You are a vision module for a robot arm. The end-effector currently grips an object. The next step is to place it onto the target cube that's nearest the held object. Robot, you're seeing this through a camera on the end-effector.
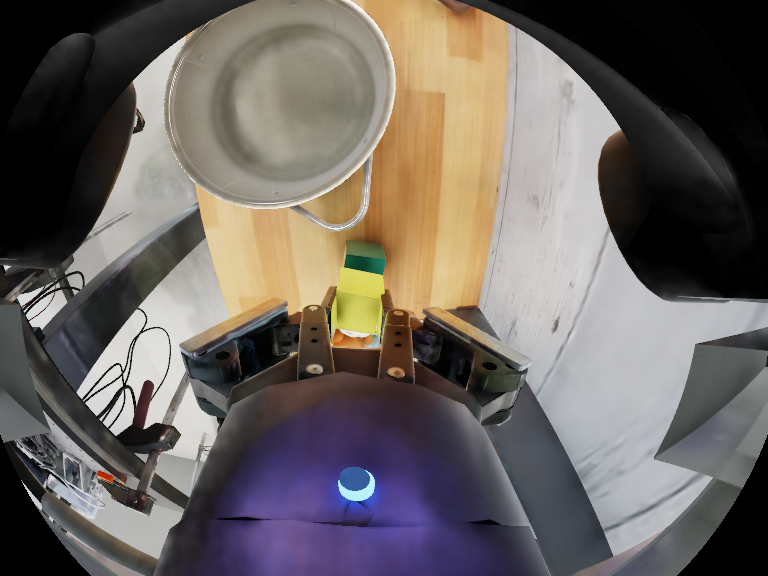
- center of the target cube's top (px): [362, 275]
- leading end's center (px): [357, 288]
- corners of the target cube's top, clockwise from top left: [345, 254], [386, 259], [378, 294], [340, 289]
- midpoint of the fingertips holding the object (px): [358, 299]
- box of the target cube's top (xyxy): [340, 254, 386, 294]
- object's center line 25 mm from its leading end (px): [356, 310]
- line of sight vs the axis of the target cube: 28.7°
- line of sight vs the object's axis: 32.7°
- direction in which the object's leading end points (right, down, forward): [-0.05, -0.54, 0.84]
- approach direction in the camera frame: [-0.11, -0.52, 0.85]
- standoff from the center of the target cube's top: 14 mm
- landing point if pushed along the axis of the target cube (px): [357, 278]
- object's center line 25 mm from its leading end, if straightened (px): [358, 309]
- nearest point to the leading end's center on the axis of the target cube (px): [363, 284]
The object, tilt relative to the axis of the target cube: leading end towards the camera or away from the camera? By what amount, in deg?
towards, 1.2°
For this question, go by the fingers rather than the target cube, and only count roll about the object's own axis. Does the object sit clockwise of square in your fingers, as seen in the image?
Yes
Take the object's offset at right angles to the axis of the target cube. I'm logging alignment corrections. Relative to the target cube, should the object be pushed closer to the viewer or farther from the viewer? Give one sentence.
It should be pushed closer to the viewer.
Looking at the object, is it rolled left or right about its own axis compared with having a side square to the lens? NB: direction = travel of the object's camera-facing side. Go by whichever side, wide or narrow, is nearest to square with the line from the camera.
right
